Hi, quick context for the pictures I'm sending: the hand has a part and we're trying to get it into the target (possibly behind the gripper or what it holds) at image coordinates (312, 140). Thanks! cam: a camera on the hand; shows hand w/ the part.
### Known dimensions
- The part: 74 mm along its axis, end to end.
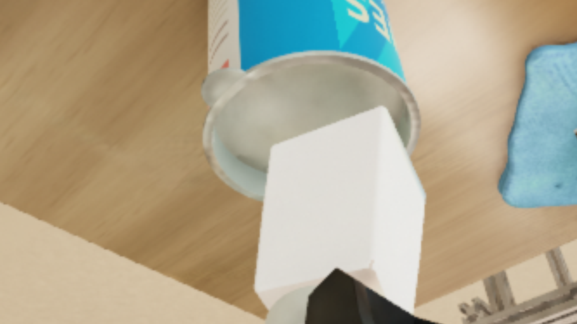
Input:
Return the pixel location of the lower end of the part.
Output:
[346, 170]

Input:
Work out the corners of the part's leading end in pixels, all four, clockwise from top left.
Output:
[264, 144], [389, 102], [426, 195], [310, 228]

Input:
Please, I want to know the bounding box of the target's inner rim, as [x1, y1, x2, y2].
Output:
[212, 63, 410, 201]

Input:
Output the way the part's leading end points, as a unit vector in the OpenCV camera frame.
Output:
[0.10, -0.60, 0.80]

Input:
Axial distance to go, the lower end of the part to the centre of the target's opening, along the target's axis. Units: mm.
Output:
15.2 mm

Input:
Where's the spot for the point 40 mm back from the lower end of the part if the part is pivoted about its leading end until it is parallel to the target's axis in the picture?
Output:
[366, 291]

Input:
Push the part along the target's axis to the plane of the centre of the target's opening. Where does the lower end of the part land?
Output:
[340, 132]

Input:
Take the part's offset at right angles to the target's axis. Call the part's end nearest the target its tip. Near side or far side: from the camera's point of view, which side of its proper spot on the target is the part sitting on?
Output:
Near side

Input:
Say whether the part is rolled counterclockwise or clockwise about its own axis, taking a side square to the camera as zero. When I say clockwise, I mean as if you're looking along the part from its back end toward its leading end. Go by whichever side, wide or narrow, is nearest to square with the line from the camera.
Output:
counterclockwise

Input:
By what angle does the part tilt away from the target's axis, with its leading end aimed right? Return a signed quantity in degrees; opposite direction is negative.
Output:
9

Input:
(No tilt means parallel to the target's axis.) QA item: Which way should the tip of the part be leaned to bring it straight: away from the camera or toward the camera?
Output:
The tip should be leaned 17° toward the camera.
